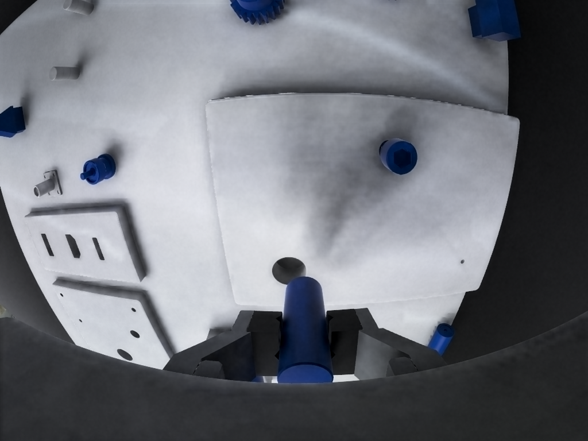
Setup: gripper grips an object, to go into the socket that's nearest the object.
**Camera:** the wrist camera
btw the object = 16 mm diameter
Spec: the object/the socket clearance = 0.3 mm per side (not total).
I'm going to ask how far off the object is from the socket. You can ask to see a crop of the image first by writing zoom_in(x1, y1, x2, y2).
zoom_in(190, 181, 450, 441)
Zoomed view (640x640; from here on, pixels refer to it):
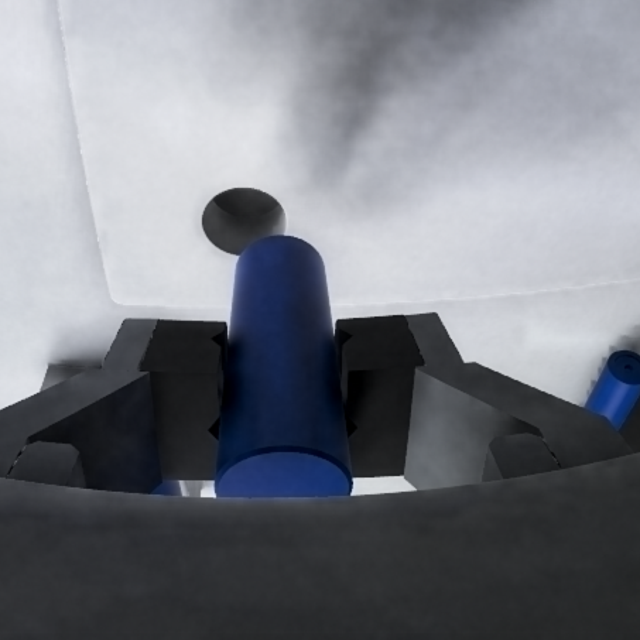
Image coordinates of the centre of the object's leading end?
x=280, y=272
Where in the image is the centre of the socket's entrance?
x=244, y=223
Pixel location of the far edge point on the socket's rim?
x=244, y=255
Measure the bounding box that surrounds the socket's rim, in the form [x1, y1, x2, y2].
[202, 188, 286, 255]
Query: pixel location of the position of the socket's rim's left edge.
x=202, y=221
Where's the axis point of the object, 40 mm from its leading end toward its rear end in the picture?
x=282, y=438
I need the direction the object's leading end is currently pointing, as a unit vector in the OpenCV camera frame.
[0.02, -0.29, 0.96]
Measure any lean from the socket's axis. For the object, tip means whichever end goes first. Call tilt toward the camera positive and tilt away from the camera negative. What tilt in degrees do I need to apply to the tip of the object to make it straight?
+8.1°
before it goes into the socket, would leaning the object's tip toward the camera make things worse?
no
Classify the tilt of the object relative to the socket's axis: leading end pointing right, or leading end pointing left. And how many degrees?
right, 0.1°
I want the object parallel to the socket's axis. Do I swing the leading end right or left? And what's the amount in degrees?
left, 0.1°
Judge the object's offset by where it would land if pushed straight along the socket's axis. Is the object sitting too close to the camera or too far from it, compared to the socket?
Too close
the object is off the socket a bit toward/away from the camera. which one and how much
toward, 1 mm
